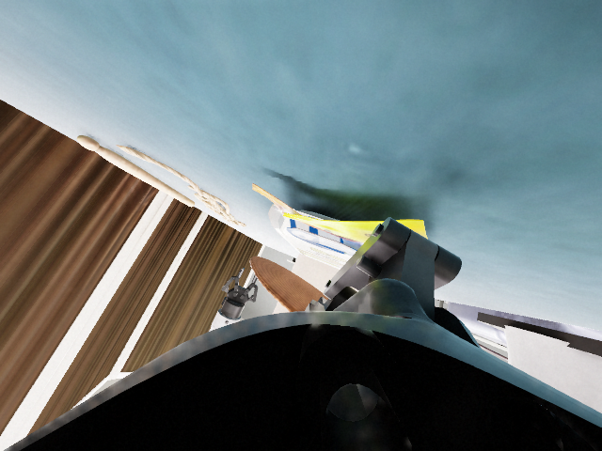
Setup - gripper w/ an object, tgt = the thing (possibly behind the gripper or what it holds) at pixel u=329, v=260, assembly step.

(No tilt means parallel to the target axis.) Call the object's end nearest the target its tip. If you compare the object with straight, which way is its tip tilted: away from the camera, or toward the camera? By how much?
Toward the camera, 3.1 degrees

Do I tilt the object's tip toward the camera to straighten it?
No.

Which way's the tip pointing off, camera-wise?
Toward the camera.

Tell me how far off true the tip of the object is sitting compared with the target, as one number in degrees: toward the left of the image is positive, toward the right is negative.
-12.4°

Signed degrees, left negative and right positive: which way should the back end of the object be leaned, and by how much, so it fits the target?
+12.4°
